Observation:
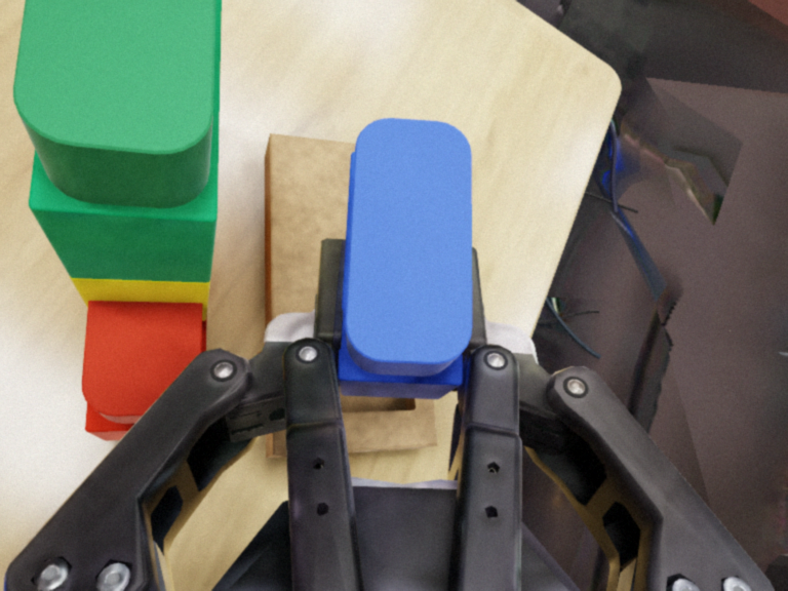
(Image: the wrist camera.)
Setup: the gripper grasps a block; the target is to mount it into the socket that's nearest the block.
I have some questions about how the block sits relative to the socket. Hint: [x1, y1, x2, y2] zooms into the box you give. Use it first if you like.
[240, 140, 570, 470]
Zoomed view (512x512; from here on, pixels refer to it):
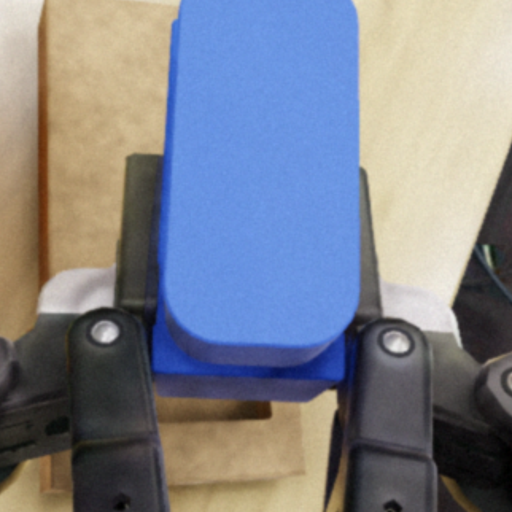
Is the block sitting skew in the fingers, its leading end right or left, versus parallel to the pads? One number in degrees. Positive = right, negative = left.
0
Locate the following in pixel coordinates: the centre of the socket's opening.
[197, 284]
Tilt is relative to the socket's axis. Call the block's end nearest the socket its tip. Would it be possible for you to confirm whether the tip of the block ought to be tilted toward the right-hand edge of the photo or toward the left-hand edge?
It ought to be tilted toward the left-hand edge.
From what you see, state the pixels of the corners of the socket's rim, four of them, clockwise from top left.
[124, 154], [252, 162], [272, 419], [134, 424]
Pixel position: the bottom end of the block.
[238, 248]
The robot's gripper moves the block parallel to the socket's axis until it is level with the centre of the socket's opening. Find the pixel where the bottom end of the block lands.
[199, 283]
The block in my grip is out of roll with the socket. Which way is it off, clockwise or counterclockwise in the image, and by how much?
Clockwise, by 6°.
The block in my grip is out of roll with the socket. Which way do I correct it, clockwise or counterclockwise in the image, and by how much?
Counterclockwise, by 6°.
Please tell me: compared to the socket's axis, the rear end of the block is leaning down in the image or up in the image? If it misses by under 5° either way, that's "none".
none
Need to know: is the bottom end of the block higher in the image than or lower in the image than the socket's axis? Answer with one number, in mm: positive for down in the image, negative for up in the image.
0
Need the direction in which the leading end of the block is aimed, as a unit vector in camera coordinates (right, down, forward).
[-0.07, 0.27, 0.96]
